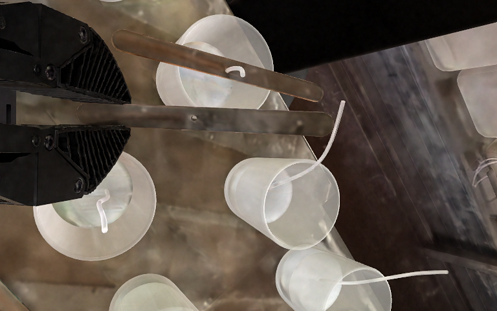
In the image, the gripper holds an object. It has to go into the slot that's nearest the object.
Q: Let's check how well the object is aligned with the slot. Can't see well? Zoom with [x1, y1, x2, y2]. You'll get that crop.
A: [0, 10, 190, 200]
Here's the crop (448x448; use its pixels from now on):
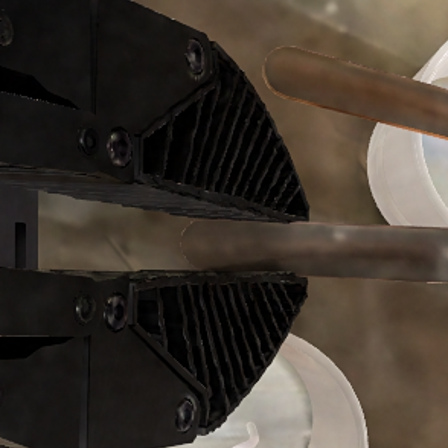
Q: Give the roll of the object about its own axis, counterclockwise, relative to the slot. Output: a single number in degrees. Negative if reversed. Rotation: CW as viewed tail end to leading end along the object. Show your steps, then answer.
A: Across its leading end, its midline runs from [181, 225] to [183, 262]
Matched to the slot, that would run from [182, 225] to [181, 262]
So it's rolled about 10° counterclockwise
So: 10
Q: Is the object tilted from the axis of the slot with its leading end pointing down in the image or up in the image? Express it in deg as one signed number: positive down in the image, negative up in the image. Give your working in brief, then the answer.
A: Leading end at [182, 243]
50 mm back along its center line: [424, 254]
If it were straight, that would be at [425, 250]
The difference has a component of 4.4 px down in the image
At about 5.14 px/mm, that's 4.4 / 5.14 = 0.9 mm
Its tail end leans asin(0.9 / 50) = 1° that way, so its leading end points up in the image
So: -1
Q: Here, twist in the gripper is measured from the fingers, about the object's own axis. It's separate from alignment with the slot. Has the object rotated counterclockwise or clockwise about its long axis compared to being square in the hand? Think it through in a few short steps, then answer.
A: Across its leading end, its midline runs from [181, 225] to [183, 262]
Square in the fingers, that would run from [182, 225] to [181, 262]
So it's rolled about 9° counterclockwise
So: counterclockwise
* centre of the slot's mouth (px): [20, 251]
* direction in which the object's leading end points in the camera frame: [-0.99, -0.05, 0.11]
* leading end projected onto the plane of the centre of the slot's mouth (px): [21, 239]
